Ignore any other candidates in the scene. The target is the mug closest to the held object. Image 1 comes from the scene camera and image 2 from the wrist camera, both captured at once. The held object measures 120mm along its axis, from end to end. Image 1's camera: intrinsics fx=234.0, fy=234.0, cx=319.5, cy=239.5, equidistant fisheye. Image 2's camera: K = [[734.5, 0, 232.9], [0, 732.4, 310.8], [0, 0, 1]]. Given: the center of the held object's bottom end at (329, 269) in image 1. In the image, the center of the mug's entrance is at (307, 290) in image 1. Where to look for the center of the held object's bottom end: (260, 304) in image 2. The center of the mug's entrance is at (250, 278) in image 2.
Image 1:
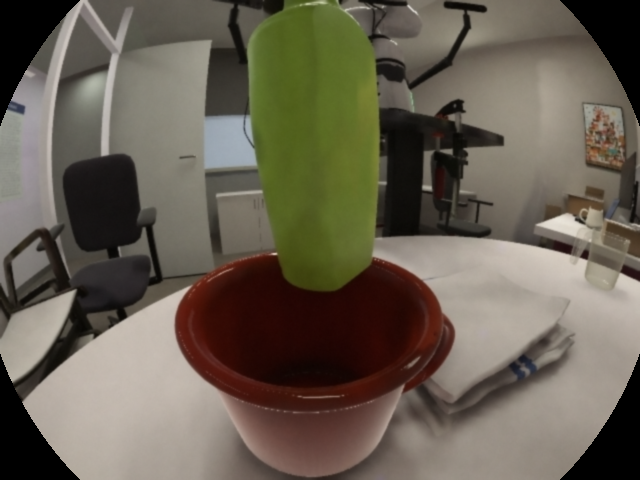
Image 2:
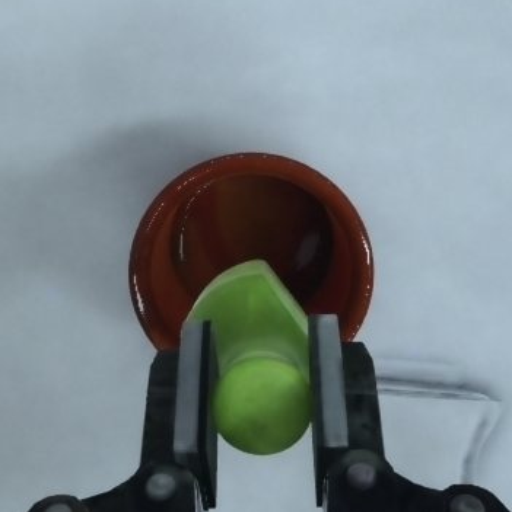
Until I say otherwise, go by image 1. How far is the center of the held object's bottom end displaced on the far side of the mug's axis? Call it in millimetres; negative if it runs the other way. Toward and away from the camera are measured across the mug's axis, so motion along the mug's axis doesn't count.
6
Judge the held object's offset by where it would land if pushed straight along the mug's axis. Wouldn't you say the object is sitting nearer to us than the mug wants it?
No
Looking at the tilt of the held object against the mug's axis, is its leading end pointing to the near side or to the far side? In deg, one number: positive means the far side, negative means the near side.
2
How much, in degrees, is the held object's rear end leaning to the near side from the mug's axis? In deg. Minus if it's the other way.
2
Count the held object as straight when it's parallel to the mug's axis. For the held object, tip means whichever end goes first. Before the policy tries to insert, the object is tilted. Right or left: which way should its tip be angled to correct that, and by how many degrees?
Left, 4 degrees
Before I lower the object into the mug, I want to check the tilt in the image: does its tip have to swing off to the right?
No
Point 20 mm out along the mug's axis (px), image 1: (307, 234)
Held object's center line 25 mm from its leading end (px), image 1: (324, 199)
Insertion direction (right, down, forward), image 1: [0.00, 0.96, 0.29]
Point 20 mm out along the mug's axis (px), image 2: (250, 291)
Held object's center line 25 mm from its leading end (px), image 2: (260, 317)
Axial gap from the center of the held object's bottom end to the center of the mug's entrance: 6 mm
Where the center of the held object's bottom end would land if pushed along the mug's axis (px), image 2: (260, 301)
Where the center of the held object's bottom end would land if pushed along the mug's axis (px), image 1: (328, 283)
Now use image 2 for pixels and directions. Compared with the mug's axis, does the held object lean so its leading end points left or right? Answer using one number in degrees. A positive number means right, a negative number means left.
1
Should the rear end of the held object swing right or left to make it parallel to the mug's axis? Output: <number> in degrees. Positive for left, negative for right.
-1
